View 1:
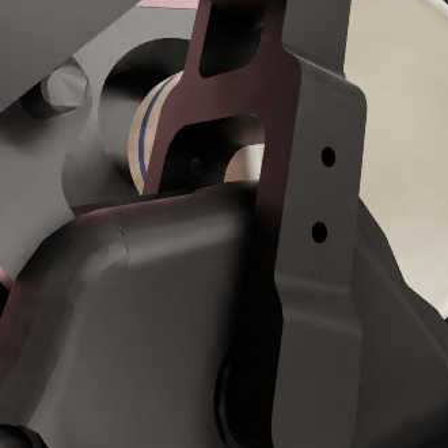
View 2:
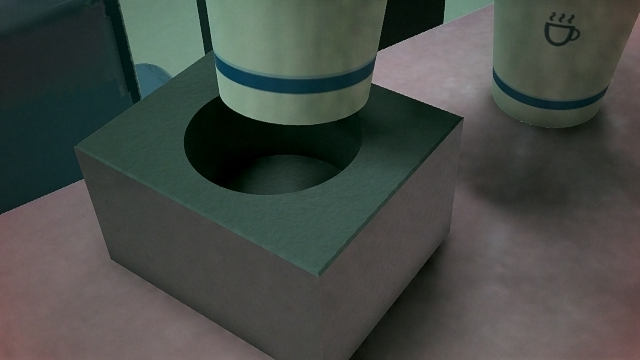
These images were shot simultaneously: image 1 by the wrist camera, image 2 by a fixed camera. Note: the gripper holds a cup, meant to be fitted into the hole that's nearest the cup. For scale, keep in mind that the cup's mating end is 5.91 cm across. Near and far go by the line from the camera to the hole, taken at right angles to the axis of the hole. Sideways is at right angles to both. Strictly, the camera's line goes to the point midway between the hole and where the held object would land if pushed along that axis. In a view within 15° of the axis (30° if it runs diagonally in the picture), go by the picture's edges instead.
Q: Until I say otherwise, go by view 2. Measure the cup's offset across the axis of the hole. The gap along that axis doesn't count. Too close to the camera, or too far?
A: Too far.
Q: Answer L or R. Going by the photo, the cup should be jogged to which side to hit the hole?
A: L
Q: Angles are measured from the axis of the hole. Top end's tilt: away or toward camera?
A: away
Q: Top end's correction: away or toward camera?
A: toward
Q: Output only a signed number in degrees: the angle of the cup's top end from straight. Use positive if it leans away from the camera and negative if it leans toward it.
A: 11
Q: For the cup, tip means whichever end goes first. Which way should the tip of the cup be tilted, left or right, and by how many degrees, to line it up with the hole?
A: Right, 5 degrees
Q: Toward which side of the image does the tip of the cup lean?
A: Left
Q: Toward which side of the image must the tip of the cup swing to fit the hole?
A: Right
